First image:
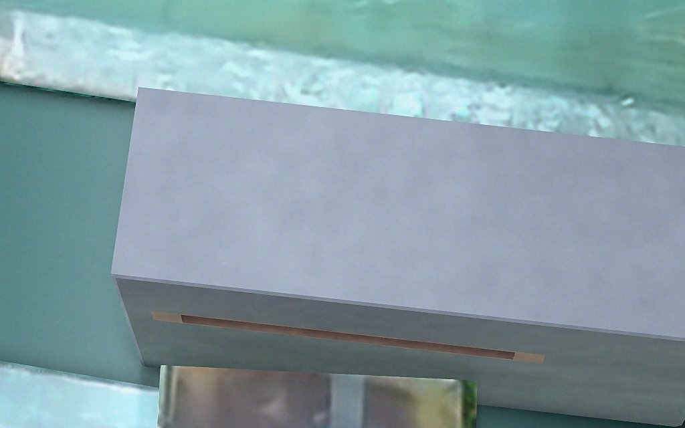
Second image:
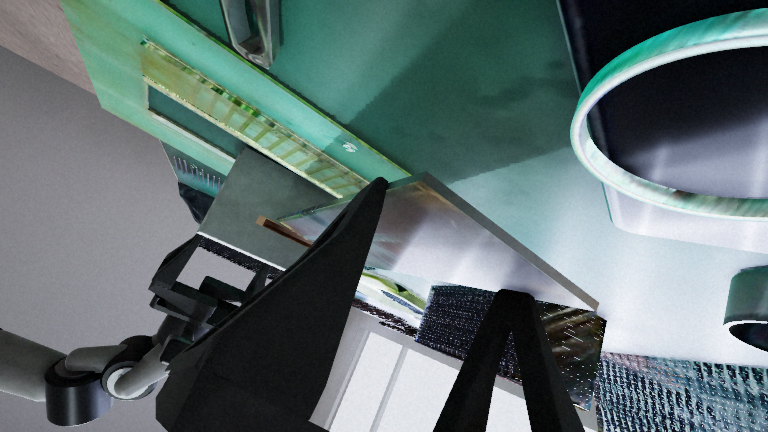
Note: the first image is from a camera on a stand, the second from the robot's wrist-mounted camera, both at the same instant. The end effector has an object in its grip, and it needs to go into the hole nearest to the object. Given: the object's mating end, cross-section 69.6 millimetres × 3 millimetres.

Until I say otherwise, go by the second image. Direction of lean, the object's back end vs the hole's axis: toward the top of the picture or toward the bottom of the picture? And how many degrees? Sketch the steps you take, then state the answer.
Leading end at (311, 240)
50 mm back along its center line: (325, 240)
If it were straight, that would be at (331, 239)
The difference has a component of 0.7 px toward the bottom of the picture
At about 1.29 px/mm, that's 0.7 / 1.29 = 0.5 mm
Its back end leans asin(0.5 / 50) = 1° that way, so its leading end points toward the top of the picture
Answer: 1 degree down

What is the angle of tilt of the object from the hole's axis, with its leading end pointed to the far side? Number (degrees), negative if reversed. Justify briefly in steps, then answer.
If it were straight, the object would be seen about 18° from end-on
It's seen about 12° from end-on
Its back end leans 18 - 12 = 6° to the near side, so its leading end points to the far side
Answer: +6

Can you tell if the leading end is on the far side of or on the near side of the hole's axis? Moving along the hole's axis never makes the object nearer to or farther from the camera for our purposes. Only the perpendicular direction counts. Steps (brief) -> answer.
The second image: leading end at (311, 240), hole at (302, 240)
The first image: leading end at (319, 371), hole at (347, 337)
Let g be the gap along the axis, d the offset away from the second image's camera, and s the offset downward in the second image
s ≈ 0.1 mm
In the second image it looks 7.8 mm out along the axis: 0.28 g + 0.96 d = 7.8
In the first image it looks 8.3 mm out along the axis: 0.97 g + 0.11 d - 0.21 s = 8.3
Solving: g = 7.9 mm, d = 5.8 mm
Answer: Far side

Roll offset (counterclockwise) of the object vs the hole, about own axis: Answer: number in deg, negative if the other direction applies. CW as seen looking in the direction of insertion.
-7
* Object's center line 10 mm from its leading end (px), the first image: (317, 415)
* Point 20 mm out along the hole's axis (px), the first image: (336, 426)
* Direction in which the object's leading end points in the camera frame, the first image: [0.04, -0.94, 0.34]
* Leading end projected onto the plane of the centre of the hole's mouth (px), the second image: (308, 240)
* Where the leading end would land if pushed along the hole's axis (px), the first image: (323, 337)
